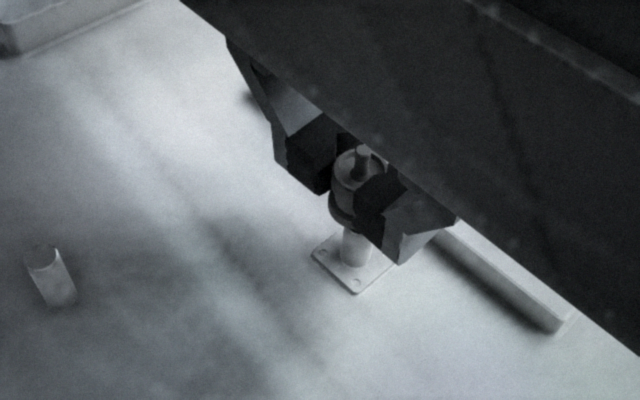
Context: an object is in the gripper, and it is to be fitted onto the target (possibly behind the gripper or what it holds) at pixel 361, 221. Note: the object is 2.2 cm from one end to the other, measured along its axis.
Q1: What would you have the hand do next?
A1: Tilt the object's upper end 3 degrees away from the camera, pivoting on its lower end. Move the object 2 mm right and 4 mm towards the camera. Then slide it straight on.
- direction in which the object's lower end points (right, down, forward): [-0.02, 0.57, 0.82]
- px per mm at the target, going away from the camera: 3.2
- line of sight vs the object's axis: 35 degrees
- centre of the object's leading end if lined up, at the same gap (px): (361,218)
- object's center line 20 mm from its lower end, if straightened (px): (365,153)
